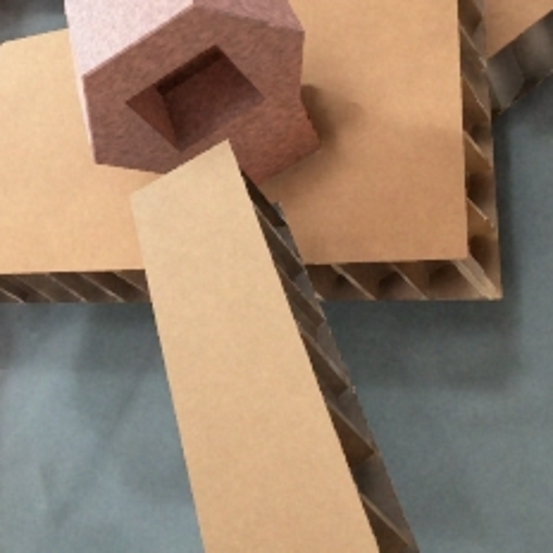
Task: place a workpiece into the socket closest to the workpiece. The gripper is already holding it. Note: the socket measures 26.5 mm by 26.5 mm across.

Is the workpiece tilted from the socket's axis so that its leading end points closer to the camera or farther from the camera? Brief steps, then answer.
If it were straight, the workpiece would be seen about 55° from end-on
It's seen about 48° from end-on
Its rear end leans 55 - 48 = 7° closer to the camera, so its leading end points farther from the camera
Final answer: farther
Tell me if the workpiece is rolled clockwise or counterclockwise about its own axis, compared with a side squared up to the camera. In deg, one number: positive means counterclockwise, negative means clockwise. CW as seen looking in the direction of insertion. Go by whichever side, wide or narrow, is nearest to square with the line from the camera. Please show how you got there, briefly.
Across its leading end, its midline runs from (158, 225) to (254, 171)
Square to the camera, that would run from (152, 215) to (259, 182)
So it's rolled about 17° counterclockwise
Final answer: +17
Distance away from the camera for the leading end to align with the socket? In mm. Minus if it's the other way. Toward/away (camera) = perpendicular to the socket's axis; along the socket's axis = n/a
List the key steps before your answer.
Leading end at (205, 198), socket at (197, 100)
Gap along the axis ≈ 24.1 mm
Pushed straight in, it lands at (179, 120)
Its miss has a component of 13.1 px farther from the camera
Scale that way ≈ 2.67 px/mm
Offset = 13.1 / 2.67 = 4.9 mm
Final answer: -4.9
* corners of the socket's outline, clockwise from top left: (123, 102), (215, 43), (266, 99), (180, 152)
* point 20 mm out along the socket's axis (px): (220, 164)
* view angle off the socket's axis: 49°
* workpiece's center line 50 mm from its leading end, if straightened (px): (279, 419)
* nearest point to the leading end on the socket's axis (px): (225, 178)
